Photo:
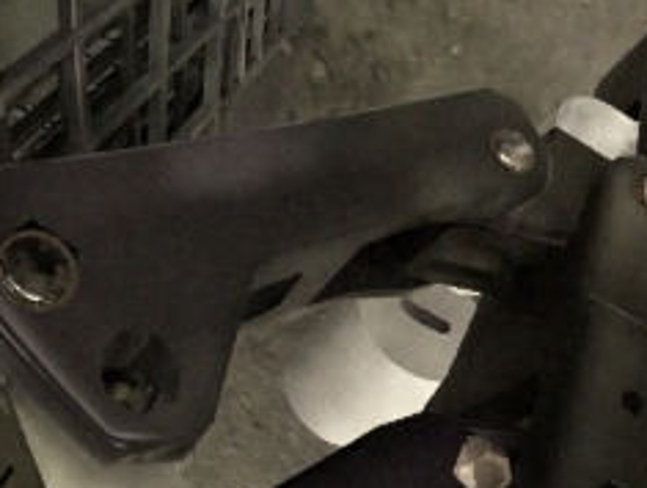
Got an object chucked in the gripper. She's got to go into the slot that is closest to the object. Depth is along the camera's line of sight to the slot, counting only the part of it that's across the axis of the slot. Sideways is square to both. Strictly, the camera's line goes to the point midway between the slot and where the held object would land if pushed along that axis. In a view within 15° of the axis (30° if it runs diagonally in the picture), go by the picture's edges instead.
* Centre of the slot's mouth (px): (424, 317)
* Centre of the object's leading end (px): (454, 289)
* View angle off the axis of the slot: 43 deg
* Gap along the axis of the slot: 17.2 mm
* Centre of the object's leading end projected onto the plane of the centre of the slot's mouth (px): (416, 324)
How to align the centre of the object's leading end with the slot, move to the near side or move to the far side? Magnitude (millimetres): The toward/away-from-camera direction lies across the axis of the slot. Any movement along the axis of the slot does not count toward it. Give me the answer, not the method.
Far side, 3.6 mm
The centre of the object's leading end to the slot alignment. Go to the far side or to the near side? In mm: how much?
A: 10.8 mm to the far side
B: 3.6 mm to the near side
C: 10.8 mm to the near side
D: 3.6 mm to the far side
D
